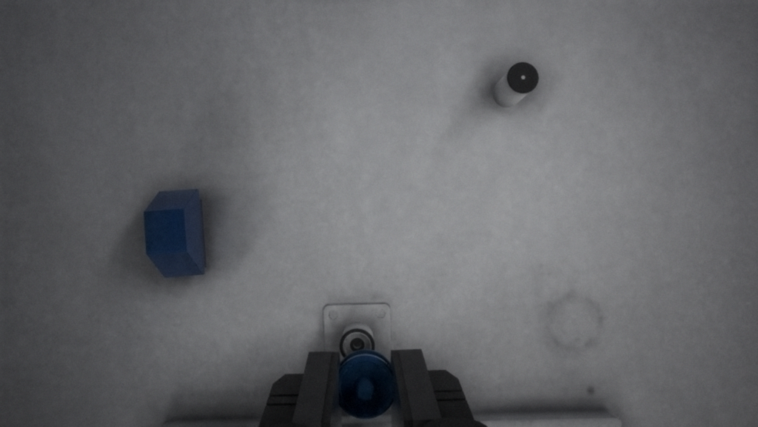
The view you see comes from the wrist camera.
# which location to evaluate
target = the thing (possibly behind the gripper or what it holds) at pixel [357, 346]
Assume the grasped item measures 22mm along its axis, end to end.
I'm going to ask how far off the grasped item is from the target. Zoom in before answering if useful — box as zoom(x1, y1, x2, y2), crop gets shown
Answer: zoom(310, 257, 480, 427)
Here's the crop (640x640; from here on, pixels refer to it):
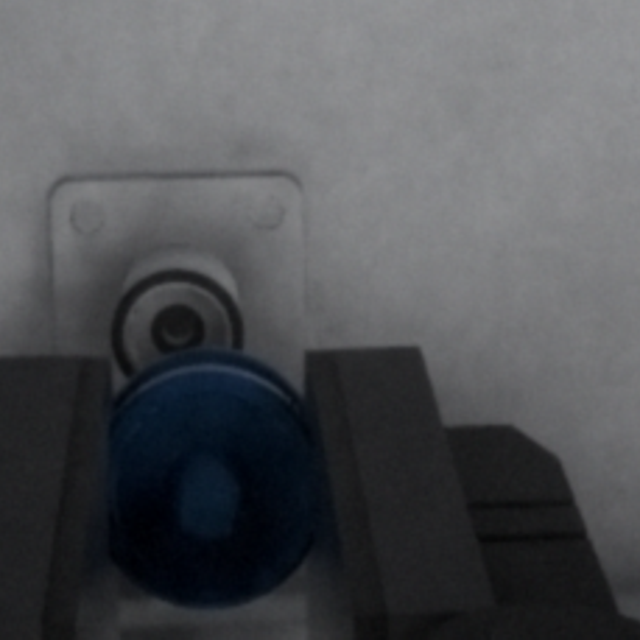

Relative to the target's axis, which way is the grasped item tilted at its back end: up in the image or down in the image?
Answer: up

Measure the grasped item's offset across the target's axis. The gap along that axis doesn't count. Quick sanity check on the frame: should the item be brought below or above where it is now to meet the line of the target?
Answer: Above
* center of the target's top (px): [177, 337]
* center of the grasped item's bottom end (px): [206, 461]
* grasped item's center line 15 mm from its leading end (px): [207, 490]
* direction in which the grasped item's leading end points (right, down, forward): [-0.02, 0.13, 0.99]
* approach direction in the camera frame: [-0.03, 0.06, 1.00]
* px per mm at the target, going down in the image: 15.9
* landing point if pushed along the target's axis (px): [206, 458]
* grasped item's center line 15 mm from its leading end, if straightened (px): [207, 509]
